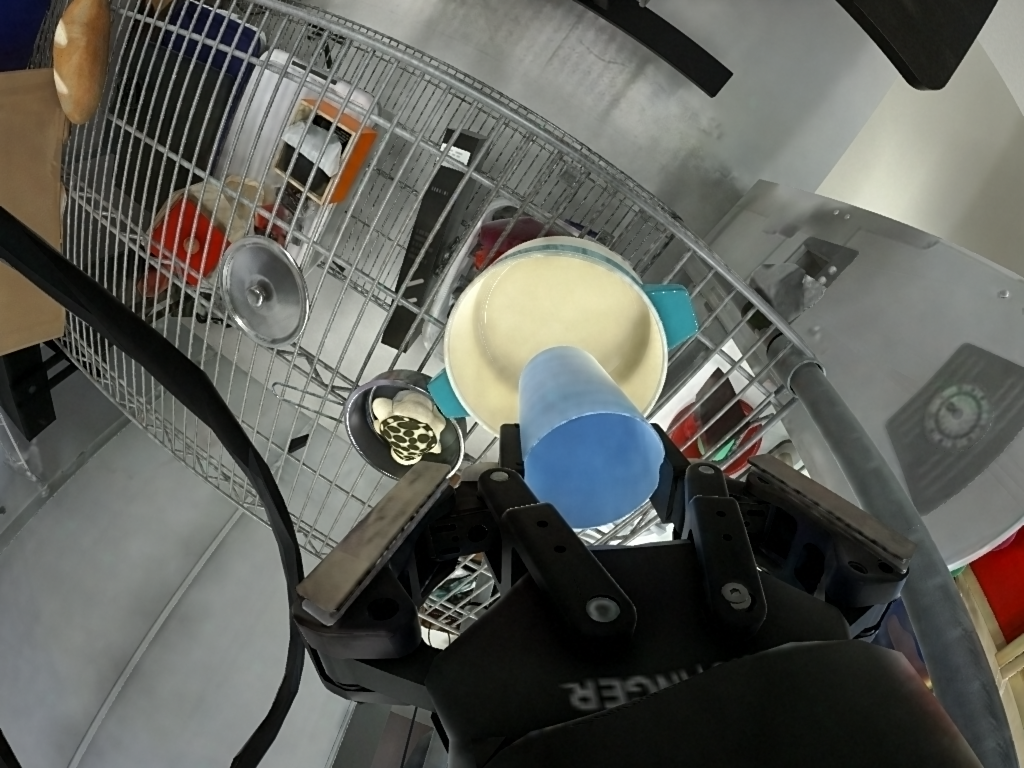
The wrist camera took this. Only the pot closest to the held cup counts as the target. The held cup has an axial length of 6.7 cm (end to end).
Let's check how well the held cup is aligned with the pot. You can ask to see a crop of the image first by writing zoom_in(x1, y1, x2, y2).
zoom_in(420, 130, 820, 530)
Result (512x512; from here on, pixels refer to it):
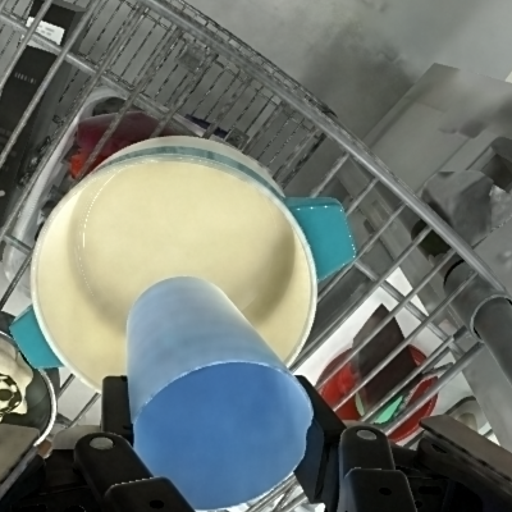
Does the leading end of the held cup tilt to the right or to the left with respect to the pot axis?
left
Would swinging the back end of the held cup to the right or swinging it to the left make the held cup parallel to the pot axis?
left
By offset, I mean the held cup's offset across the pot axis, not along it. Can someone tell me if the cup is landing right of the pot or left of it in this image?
It's landing right of it.
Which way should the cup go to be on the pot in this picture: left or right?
left
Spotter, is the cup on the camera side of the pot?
Yes
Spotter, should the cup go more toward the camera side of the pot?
No
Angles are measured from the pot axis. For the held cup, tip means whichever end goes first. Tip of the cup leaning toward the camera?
No
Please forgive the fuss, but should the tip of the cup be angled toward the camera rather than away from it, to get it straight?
Yes
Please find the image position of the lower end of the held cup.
(180, 324)
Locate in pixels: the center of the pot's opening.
(171, 300)
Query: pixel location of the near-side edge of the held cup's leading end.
(187, 274)
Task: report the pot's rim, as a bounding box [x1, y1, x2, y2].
[34, 162, 311, 411]
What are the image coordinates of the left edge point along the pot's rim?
(34, 277)
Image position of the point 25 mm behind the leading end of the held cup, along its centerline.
(193, 360)
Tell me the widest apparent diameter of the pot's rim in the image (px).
278
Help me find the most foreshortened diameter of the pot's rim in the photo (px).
247
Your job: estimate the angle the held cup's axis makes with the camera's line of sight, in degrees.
29
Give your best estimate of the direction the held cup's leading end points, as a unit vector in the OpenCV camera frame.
[-0.07, -0.45, 0.89]
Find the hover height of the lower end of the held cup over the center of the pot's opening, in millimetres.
41
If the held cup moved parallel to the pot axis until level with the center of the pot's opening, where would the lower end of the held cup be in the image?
(187, 275)
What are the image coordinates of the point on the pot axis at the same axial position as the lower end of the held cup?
(161, 352)
